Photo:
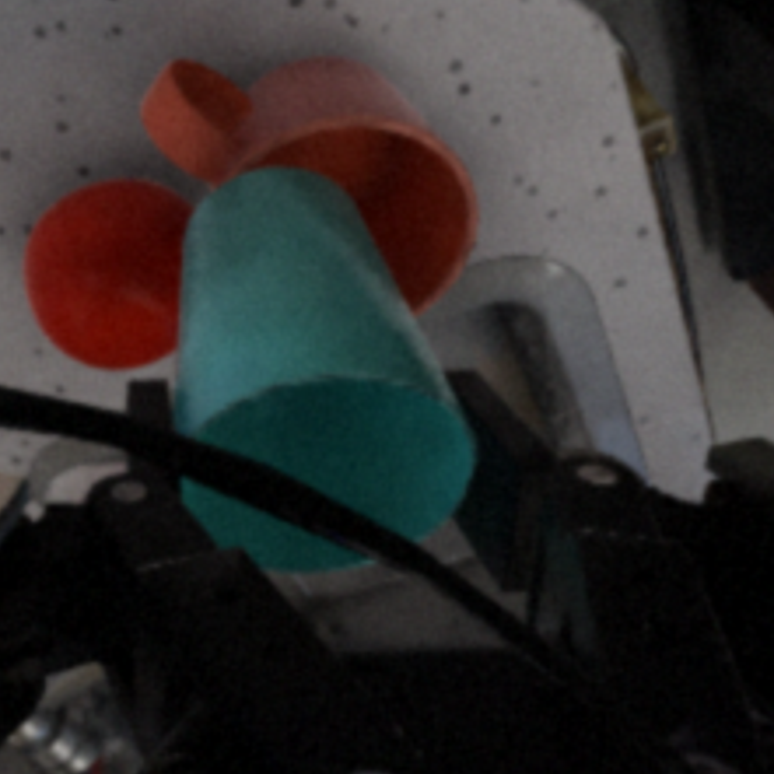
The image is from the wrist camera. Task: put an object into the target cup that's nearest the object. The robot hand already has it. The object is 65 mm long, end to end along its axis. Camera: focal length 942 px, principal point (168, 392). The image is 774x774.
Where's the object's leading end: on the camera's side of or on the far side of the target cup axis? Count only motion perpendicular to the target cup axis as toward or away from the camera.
camera's side

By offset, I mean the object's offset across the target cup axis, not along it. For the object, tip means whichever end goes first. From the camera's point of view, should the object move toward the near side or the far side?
Toward the far side.

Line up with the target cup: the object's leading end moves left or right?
right

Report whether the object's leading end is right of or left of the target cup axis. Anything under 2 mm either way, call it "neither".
left

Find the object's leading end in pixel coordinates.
(272, 242)

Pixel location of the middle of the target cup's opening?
(338, 243)

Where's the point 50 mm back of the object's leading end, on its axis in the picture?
(306, 416)

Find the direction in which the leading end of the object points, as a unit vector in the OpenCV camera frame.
[-0.04, -0.70, 0.71]

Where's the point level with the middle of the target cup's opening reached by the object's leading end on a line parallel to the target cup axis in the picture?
(270, 233)

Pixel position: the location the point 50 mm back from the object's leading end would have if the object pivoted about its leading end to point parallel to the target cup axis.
(300, 416)
